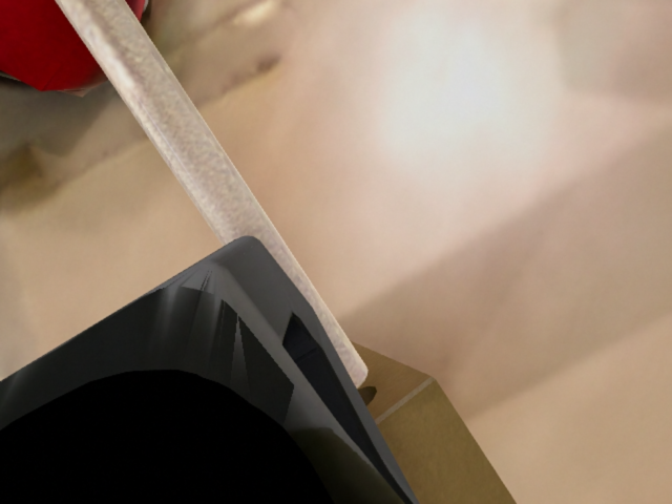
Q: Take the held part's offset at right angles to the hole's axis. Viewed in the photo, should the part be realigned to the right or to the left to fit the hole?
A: Left
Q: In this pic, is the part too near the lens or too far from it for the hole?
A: Too far
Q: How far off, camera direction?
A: 3.1 mm too far from the camera.
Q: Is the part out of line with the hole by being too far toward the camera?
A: No
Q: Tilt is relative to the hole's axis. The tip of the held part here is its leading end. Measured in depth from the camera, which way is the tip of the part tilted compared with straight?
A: Away from the camera
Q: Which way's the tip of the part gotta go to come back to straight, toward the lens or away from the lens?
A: Toward
